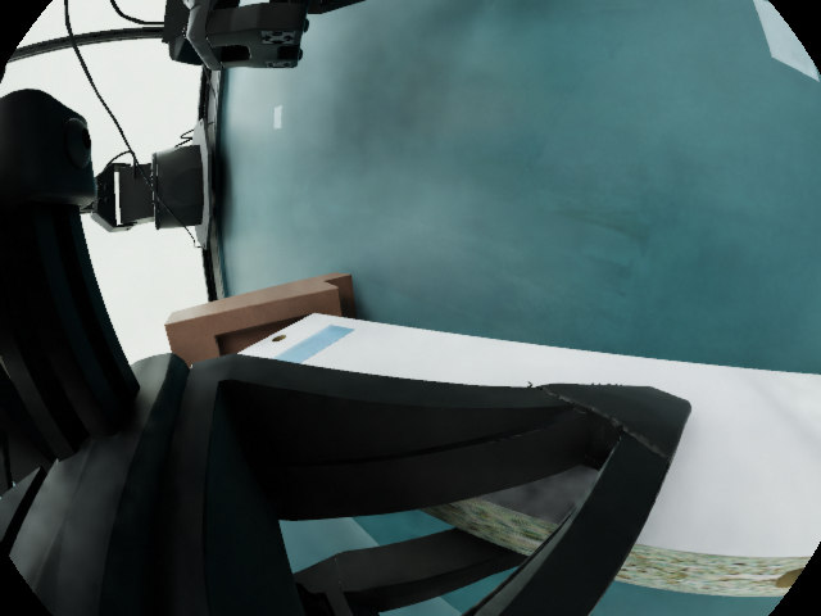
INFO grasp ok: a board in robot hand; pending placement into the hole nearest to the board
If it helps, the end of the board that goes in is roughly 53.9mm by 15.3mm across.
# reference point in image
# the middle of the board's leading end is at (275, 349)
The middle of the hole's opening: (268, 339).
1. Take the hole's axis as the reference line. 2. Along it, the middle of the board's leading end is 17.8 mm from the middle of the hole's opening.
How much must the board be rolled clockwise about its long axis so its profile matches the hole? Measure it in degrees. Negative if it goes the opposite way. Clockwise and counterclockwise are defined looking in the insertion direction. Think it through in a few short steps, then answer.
Across its leading end, its midline runs from (228, 376) to (318, 326)
Matched to the hole, that would run from (225, 368) to (319, 333)
So it's rolled about 8° anticlockwise
=> 8

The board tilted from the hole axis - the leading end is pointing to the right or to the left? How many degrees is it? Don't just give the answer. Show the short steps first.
Leading end at (275, 349)
50 mm back along its center line: (339, 373)
If it were straight, that would be at (301, 395)
The difference has a component of 44.8 px to the right
At about 2.78 px/mm, that's 44.8 / 2.78 = 16.1 mm
Its back end leans asin(16.1 / 50) = 19° that way, so its leading end points to the left
=> 19° left
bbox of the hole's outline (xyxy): [213, 312, 320, 367]
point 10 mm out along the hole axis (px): (271, 345)
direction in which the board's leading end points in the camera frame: [-0.77, -0.07, 0.63]
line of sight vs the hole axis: 19°
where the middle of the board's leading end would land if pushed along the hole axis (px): (270, 339)
